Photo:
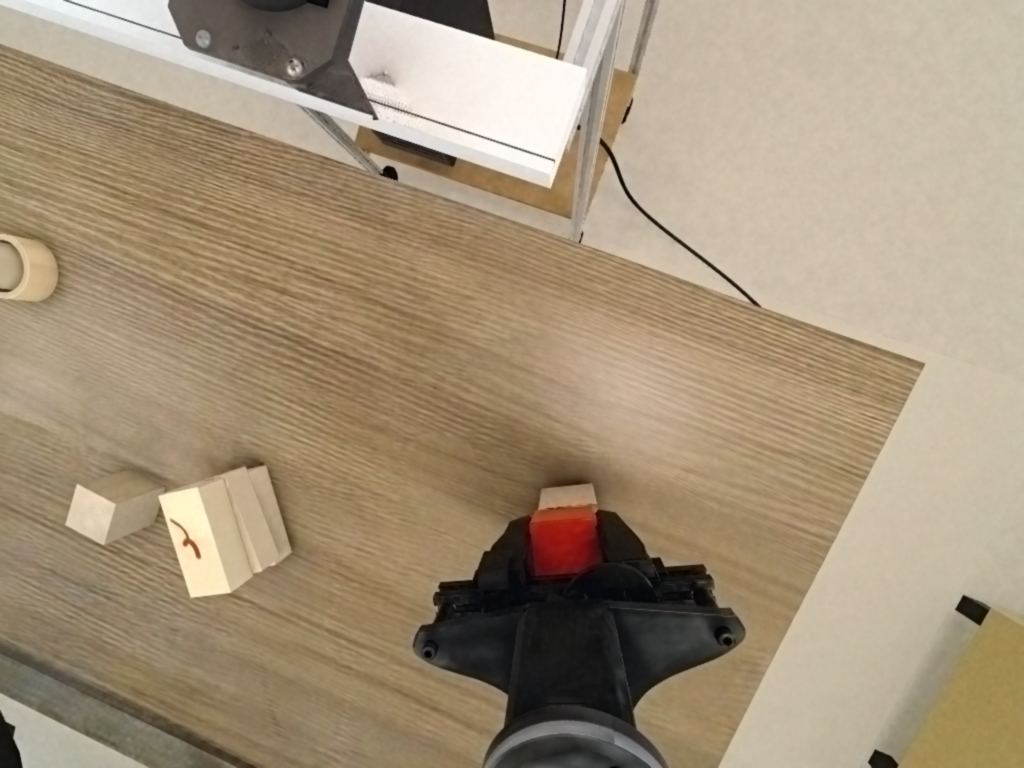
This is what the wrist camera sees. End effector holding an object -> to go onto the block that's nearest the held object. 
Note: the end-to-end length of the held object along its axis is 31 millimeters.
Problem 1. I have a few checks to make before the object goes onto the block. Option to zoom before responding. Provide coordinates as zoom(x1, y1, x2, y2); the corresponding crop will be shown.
zoom(500, 490, 630, 620)
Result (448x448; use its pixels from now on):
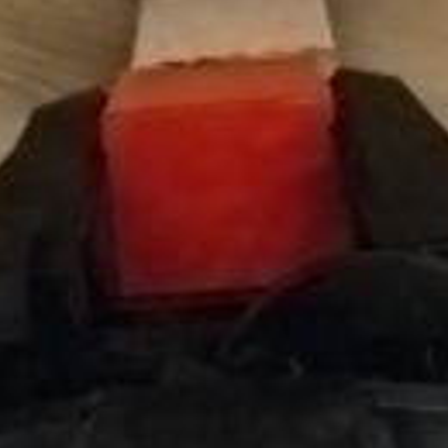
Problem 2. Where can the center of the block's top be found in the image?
(244, 146)
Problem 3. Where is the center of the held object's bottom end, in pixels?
(230, 162)
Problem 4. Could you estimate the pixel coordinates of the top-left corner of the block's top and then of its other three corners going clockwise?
(130, 65), (334, 45), (360, 229), (157, 244)
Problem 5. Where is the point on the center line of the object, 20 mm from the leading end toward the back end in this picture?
(229, 199)
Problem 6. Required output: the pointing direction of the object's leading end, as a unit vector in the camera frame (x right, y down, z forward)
[0.15, 0.15, 0.98]
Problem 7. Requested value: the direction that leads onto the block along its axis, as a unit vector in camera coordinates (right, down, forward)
[0.12, -0.09, 0.99]
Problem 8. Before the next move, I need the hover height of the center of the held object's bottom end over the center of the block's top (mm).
4.8 mm
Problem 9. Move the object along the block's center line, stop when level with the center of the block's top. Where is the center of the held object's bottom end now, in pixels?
(229, 146)
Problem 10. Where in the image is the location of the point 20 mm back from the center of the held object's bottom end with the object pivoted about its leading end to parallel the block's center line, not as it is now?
(233, 237)
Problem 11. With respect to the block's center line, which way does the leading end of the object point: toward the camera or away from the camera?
away
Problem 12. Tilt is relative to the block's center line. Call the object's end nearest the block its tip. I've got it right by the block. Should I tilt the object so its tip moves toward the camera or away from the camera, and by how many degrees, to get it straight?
Tip toward the camera, 14°
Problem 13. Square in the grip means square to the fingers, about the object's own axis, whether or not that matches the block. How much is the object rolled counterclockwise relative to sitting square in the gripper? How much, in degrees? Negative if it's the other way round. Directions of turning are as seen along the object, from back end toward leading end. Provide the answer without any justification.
0
